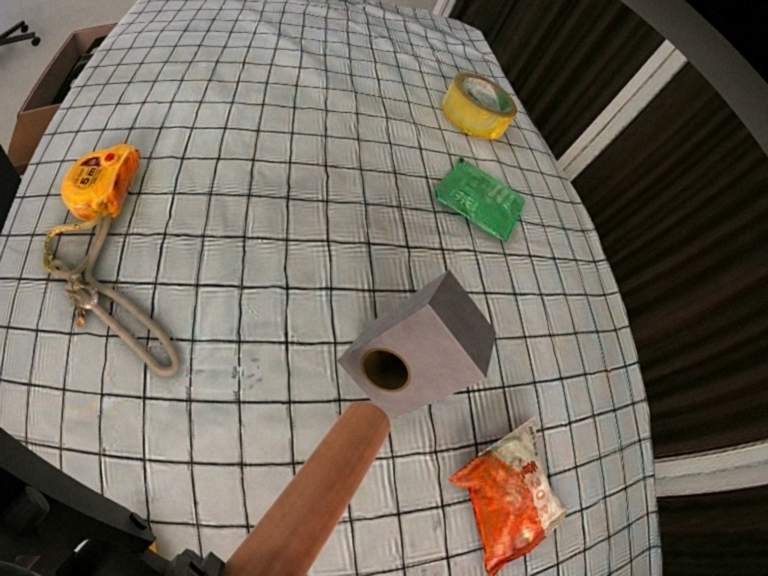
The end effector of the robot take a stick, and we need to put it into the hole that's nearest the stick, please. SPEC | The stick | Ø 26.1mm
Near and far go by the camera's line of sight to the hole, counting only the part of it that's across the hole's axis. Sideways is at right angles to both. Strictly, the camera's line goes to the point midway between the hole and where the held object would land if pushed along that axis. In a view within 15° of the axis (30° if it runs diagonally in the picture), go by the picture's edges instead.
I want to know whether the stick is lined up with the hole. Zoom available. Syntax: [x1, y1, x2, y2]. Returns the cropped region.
[220, 290, 490, 560]
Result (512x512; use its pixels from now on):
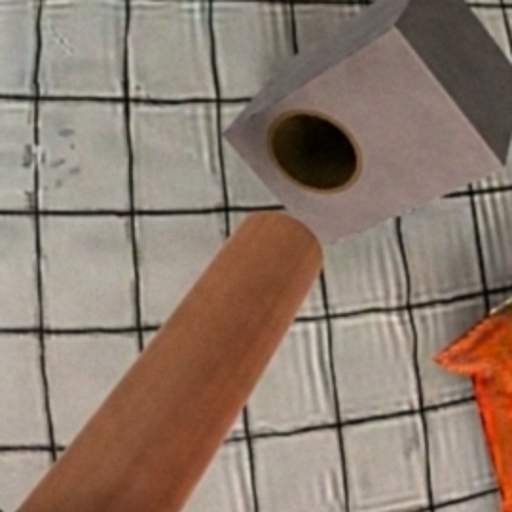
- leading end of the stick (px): [280, 246]
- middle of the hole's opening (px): [313, 153]
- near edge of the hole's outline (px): [331, 122]
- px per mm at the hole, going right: 3.3
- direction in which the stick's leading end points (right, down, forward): [0.35, -0.33, 0.87]
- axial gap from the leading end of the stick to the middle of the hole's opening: 30.9 mm
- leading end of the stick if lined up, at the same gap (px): [271, 216]
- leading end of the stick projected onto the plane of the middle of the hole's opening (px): [320, 181]
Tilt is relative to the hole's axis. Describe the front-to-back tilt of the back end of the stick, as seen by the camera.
Leaning toward the camera
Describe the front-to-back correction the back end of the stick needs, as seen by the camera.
Leaning away from the camera
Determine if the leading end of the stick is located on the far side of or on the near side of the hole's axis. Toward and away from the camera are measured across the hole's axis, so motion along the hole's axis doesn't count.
far side
